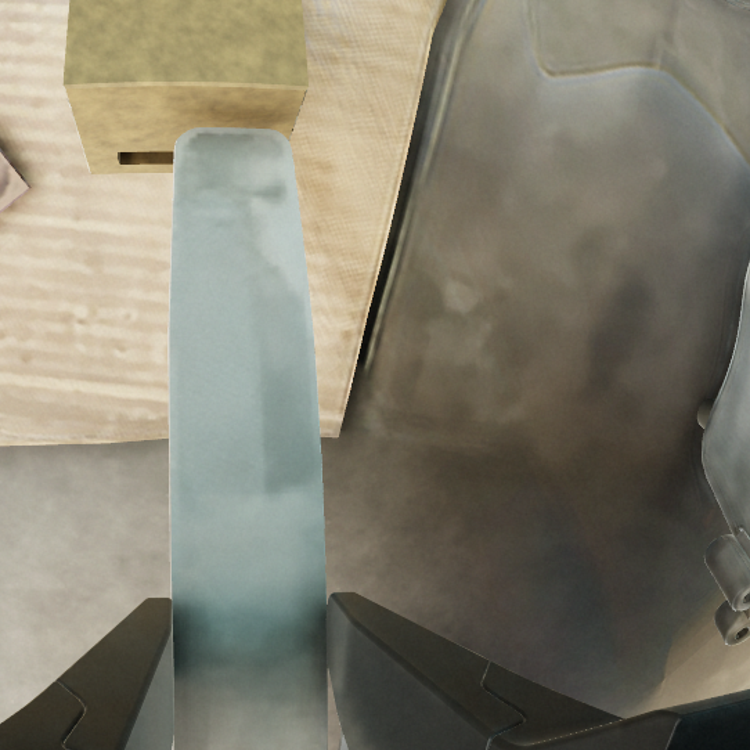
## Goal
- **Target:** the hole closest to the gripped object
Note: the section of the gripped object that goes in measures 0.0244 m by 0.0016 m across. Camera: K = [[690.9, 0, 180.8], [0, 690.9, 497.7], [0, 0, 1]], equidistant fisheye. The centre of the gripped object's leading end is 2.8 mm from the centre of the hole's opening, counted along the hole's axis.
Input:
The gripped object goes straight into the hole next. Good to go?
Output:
No. Swing the gripped object's tail end 11.2° away from the viewer, pivoting on its leading end. Move the gripped object 11 mm to the left and 20 mm away from the viewer. Then slide it straight in.
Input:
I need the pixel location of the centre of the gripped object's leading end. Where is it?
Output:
[233, 129]
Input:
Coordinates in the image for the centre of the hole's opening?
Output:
[183, 157]
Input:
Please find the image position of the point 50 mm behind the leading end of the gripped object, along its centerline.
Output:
[245, 360]
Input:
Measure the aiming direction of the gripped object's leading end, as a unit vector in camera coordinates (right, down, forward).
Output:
[-0.01, -0.99, 0.14]
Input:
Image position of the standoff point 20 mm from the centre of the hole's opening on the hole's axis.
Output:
[183, 238]
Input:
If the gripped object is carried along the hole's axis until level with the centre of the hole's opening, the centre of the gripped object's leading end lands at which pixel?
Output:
[233, 117]
